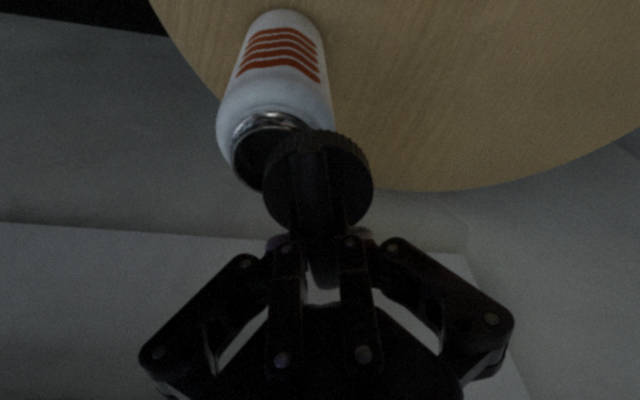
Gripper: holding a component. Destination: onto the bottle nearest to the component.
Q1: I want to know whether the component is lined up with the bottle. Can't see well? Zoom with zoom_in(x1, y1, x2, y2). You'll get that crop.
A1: zoom_in(190, 80, 510, 400)
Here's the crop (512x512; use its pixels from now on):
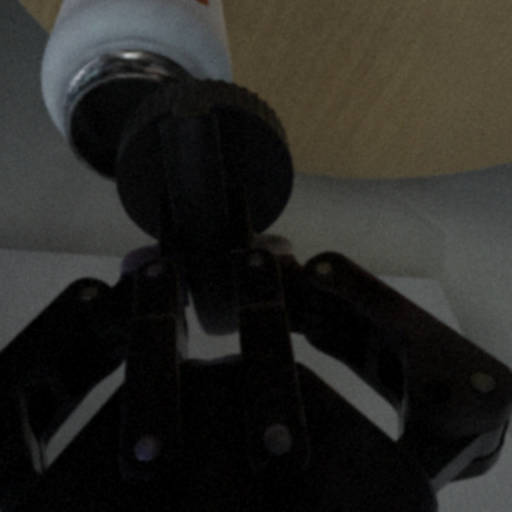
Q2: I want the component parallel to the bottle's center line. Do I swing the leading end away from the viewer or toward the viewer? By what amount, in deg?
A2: 6 degrees toward
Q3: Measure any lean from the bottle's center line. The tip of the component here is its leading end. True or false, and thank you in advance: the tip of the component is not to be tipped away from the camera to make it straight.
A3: True
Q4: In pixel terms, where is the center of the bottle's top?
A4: (134, 134)
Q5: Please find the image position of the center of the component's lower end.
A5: (204, 155)
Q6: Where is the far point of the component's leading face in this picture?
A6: (200, 222)
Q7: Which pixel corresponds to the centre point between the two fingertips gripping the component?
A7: (205, 209)
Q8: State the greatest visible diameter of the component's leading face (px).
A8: 168
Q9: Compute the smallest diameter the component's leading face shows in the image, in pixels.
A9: 145
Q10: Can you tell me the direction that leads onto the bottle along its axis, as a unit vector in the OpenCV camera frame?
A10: [-0.04, -0.65, 0.76]
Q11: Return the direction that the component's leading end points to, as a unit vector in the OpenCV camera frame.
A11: [-0.03, -0.57, 0.82]
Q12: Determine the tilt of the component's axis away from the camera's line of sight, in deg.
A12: 31
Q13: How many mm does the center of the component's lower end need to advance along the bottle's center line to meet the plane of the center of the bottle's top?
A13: 15.0 mm
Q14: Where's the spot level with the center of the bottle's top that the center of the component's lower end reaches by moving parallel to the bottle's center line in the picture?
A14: (202, 134)
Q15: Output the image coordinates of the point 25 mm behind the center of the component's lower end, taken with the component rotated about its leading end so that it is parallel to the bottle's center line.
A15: (206, 195)
